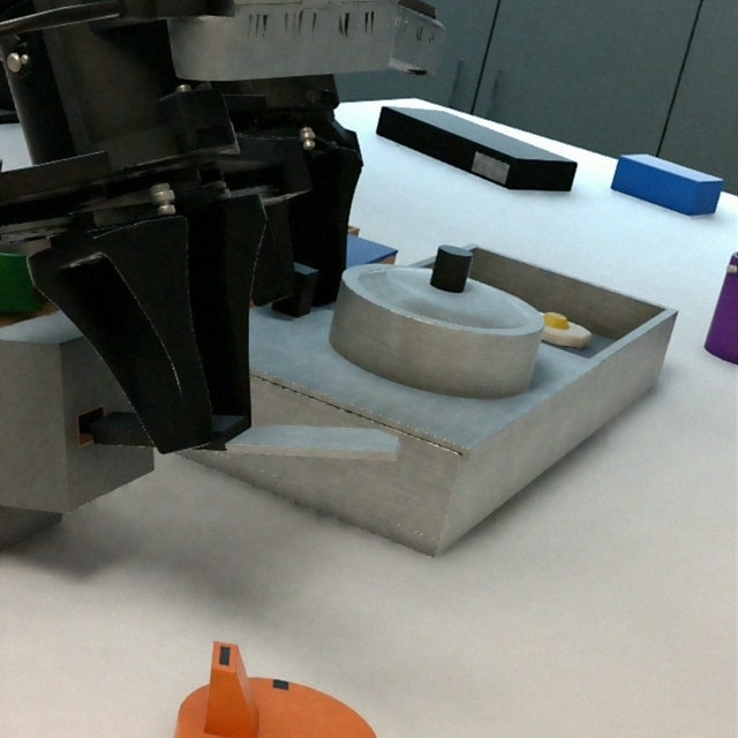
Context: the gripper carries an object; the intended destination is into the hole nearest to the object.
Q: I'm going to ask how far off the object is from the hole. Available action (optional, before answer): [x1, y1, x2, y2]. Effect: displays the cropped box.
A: [50, 370, 170, 490]
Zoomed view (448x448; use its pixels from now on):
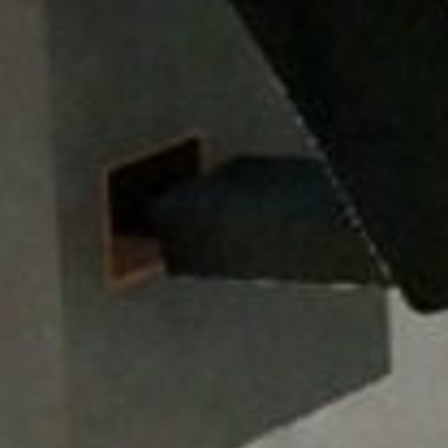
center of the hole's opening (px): (156, 207)
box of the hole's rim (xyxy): [107, 134, 205, 282]
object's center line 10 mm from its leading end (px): (278, 218)
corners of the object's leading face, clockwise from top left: (143, 206), (238, 153), (259, 224), (165, 278)
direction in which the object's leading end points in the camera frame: [-0.78, -0.01, 0.63]
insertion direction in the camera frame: [-0.92, -0.07, 0.39]
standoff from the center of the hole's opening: 6.2 mm
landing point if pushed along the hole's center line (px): (143, 209)
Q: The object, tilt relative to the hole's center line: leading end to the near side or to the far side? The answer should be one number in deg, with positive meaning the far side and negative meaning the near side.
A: 16
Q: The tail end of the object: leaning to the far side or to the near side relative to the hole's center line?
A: near side
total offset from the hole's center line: 2.2 mm
